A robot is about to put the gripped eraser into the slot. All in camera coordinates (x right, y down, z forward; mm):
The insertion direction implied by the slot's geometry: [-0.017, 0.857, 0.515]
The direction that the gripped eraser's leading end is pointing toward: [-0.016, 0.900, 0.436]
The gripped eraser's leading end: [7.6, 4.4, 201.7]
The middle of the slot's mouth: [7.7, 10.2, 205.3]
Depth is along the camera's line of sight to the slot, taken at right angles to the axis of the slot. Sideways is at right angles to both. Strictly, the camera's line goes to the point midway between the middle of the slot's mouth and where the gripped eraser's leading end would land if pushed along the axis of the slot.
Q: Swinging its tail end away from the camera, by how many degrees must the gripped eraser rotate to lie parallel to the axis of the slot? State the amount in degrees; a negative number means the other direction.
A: -5.1
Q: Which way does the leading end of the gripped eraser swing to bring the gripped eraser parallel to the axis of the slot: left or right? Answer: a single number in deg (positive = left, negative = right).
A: 0.3
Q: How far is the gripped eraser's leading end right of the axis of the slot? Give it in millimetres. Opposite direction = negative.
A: 0
